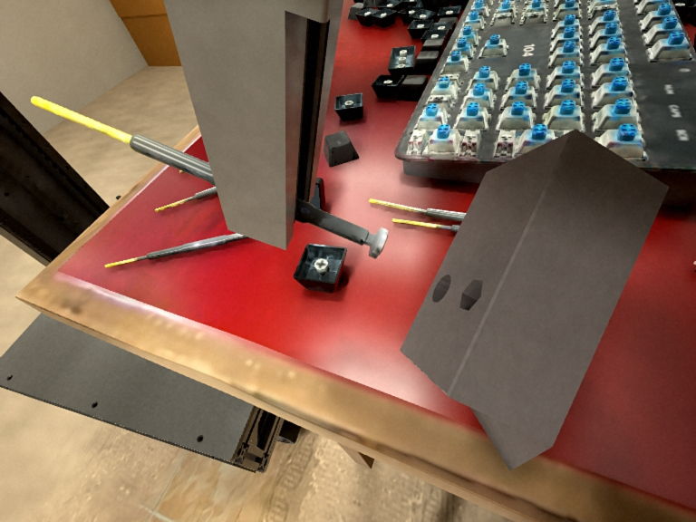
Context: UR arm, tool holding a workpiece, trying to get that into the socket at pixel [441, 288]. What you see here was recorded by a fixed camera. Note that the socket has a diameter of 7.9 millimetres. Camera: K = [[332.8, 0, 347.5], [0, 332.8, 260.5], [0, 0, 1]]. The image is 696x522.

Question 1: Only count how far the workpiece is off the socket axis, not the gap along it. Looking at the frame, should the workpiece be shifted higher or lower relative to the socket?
Lower

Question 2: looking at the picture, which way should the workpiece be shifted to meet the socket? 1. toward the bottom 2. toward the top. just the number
1

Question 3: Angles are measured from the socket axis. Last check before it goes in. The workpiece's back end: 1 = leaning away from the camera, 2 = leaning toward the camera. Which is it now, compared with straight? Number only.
1

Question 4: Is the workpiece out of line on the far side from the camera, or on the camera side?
On the camera side, 5.4 mm.

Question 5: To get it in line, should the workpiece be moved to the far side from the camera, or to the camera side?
To the far side from the camera, 5.4 mm.

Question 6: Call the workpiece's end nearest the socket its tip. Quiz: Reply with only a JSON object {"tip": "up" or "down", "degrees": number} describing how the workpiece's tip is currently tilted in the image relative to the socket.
{"tip": "up", "degrees": 5}
